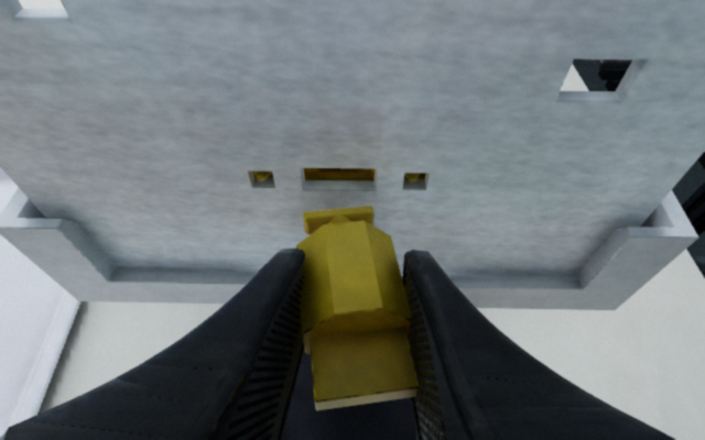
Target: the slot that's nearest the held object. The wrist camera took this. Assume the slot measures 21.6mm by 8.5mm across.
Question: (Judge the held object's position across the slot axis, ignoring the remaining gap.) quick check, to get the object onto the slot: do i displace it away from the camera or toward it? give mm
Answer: toward the camera, 3.8 mm

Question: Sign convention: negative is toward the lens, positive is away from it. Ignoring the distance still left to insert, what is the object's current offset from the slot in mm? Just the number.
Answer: 3.8

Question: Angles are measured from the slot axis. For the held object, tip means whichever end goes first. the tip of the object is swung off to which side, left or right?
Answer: left

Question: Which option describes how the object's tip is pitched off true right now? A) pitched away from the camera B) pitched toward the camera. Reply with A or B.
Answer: A

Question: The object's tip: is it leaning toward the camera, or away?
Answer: away

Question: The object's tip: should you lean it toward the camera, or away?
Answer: toward
